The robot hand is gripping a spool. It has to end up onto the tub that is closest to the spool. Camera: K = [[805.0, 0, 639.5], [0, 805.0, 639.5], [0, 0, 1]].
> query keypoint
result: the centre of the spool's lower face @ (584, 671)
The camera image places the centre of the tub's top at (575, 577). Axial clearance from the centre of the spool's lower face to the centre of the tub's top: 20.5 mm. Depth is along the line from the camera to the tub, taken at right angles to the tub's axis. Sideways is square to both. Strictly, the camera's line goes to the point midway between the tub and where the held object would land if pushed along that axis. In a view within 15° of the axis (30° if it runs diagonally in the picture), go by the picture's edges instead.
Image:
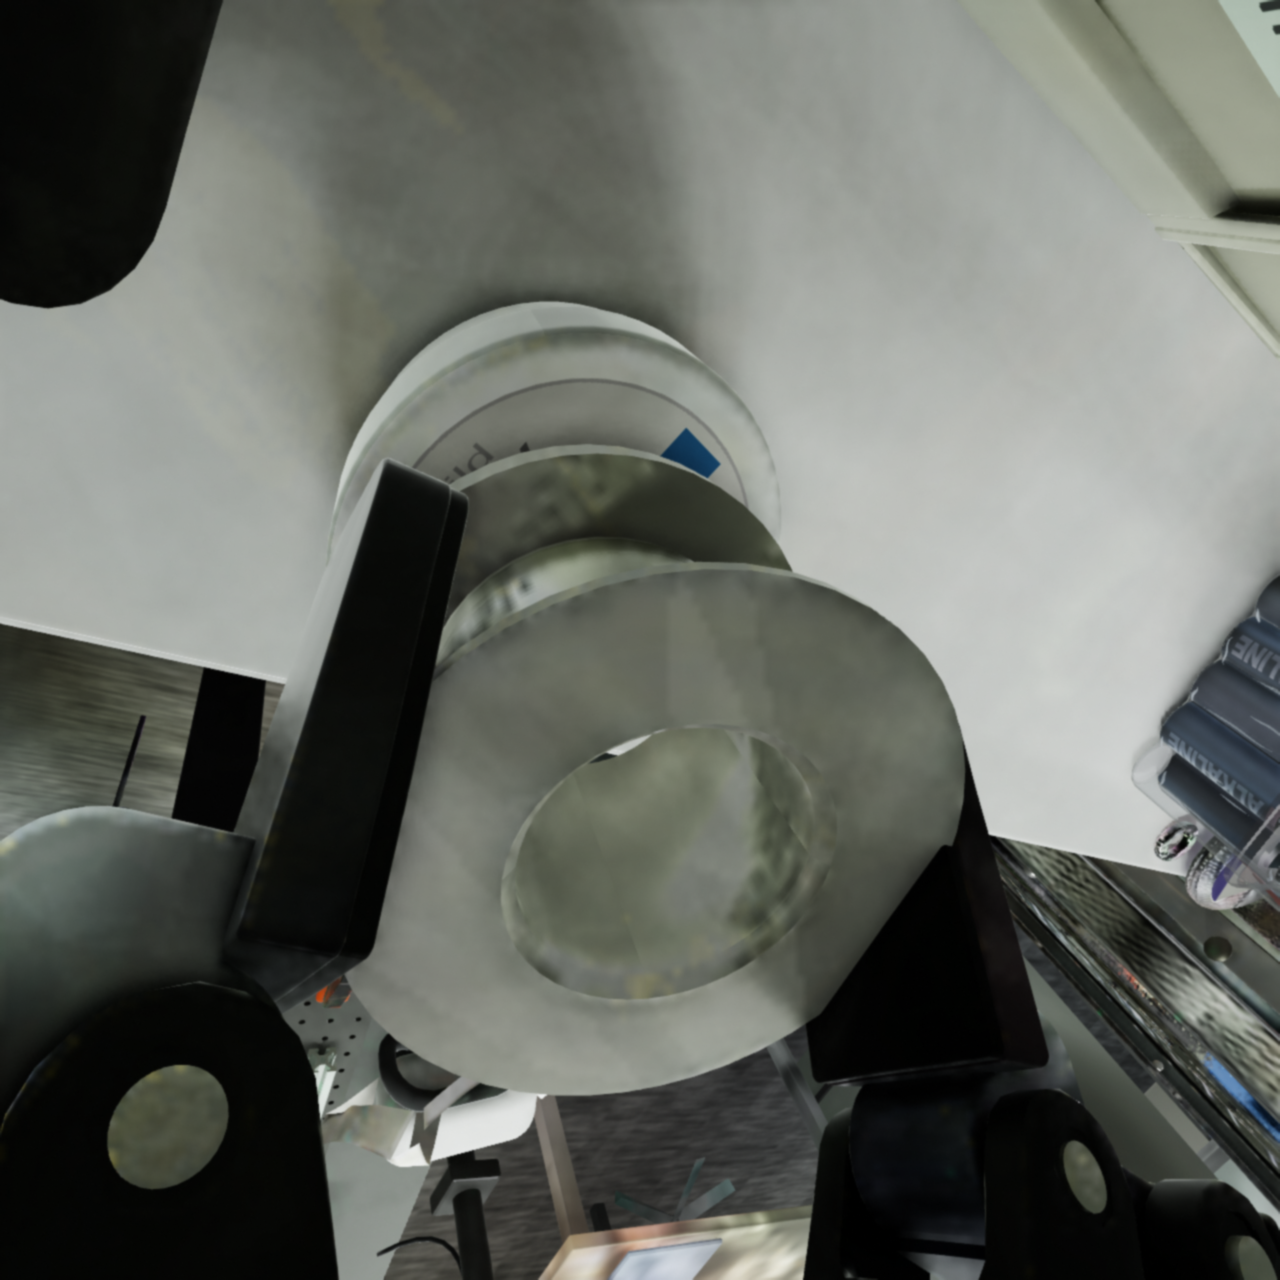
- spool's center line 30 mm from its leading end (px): (664, 826)
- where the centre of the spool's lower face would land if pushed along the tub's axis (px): (545, 593)
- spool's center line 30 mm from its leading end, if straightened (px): (676, 851)
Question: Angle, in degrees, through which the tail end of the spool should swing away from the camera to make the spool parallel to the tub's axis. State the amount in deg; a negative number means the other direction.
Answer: +6.4
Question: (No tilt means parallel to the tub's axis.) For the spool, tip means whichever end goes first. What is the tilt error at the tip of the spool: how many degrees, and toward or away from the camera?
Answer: 6.4° away from the camera
